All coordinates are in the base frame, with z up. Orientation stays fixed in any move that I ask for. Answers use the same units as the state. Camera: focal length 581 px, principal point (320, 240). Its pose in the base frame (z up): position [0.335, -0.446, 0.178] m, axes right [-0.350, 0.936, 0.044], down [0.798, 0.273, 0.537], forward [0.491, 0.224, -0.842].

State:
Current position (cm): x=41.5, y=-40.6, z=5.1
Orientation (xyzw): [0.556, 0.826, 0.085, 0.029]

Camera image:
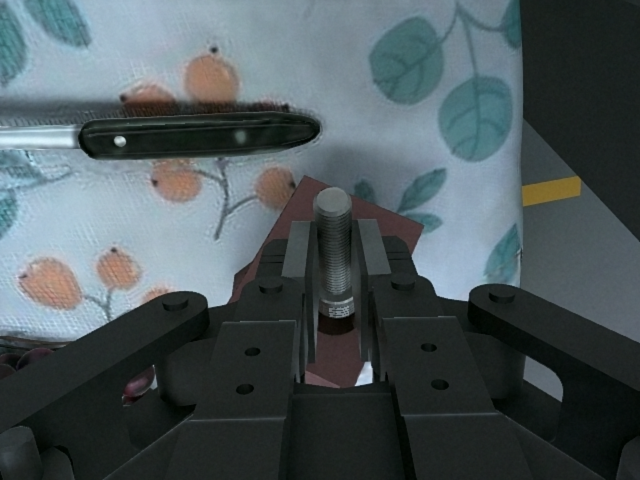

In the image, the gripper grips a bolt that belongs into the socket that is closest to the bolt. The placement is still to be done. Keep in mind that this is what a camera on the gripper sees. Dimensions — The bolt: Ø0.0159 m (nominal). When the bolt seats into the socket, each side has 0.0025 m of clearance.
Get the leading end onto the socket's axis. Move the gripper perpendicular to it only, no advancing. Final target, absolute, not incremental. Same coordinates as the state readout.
x=41.5, y=-40.7, z=5.1
